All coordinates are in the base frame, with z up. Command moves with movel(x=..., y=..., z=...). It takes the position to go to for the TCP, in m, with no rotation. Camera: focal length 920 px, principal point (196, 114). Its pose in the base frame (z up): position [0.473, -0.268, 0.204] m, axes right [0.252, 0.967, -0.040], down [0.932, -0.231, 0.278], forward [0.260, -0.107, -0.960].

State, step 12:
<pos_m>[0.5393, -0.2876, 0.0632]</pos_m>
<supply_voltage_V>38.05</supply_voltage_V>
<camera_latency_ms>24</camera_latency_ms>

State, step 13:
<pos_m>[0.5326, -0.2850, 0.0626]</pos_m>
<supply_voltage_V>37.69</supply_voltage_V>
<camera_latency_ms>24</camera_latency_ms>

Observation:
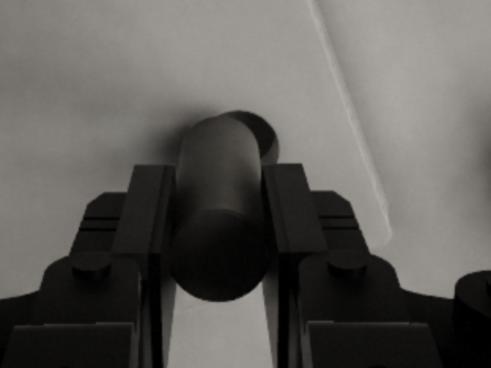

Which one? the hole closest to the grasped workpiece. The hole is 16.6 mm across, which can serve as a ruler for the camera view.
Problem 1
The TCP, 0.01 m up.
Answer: movel(x=0.5326, y=-0.2850, z=0.0726)
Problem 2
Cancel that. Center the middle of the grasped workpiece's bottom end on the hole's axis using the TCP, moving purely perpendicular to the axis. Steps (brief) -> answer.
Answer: Now at [0.5326, -0.2850, 0.0626]
Move by [0.0012, 0.0036, 0.0000]
x: 0.5326 + 0.0012 = 0.5338
y: -0.2850 + 0.0036 = -0.2814
z: 0.0626 + 0.0000 = 0.0626
Final answer: movel(x=0.5338, y=-0.2814, z=0.0626)
